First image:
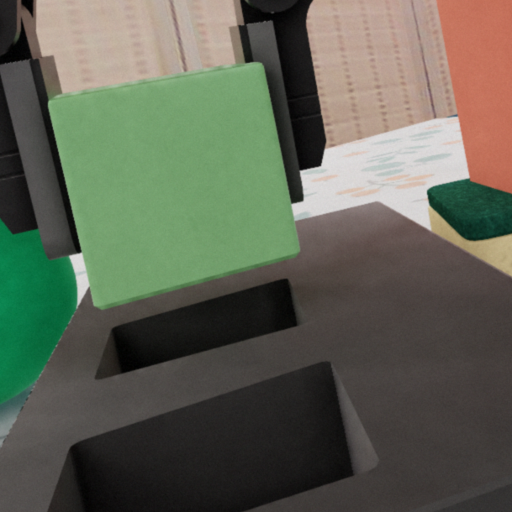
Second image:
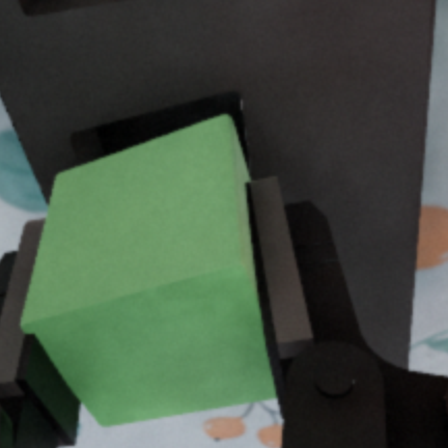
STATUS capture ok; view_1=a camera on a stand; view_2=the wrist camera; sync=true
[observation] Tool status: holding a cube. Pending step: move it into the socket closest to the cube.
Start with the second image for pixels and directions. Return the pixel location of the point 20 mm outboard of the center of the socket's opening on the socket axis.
(166, 235)
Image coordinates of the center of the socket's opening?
(168, 178)
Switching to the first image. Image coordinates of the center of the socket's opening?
(204, 322)
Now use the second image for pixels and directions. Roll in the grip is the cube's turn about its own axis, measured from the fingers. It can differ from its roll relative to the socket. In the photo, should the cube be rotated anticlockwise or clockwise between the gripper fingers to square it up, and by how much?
It should be rotated 5° clockwise between the fingers.
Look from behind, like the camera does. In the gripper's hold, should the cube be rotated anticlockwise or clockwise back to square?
It should be rotated clockwise by 5 degrees.
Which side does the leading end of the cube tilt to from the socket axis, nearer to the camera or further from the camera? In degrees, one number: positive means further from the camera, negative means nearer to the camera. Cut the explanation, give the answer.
-2
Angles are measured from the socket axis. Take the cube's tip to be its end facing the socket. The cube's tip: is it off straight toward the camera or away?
Toward, by 2°.
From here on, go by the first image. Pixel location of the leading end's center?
(192, 261)
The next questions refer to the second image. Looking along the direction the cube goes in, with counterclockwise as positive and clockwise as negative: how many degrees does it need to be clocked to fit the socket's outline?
-6°
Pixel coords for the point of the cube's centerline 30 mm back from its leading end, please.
(165, 318)
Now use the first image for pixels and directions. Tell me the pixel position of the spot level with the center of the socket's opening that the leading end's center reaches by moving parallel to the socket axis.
(205, 320)
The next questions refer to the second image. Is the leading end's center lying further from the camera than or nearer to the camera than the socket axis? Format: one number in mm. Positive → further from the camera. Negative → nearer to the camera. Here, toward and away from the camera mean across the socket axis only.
-1.8
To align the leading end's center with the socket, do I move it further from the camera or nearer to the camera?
Further
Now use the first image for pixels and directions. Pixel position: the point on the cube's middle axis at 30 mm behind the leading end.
(162, 118)
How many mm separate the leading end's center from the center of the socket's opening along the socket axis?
12.4 mm
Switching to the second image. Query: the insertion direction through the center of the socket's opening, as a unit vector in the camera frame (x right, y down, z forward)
[-0.01, -0.62, 0.78]
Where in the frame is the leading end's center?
(166, 205)
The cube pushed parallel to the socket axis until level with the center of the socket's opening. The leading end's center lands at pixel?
(167, 171)
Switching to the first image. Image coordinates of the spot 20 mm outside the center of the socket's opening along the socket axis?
(183, 227)
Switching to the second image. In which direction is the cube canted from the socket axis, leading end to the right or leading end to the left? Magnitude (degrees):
Left, 1 degree
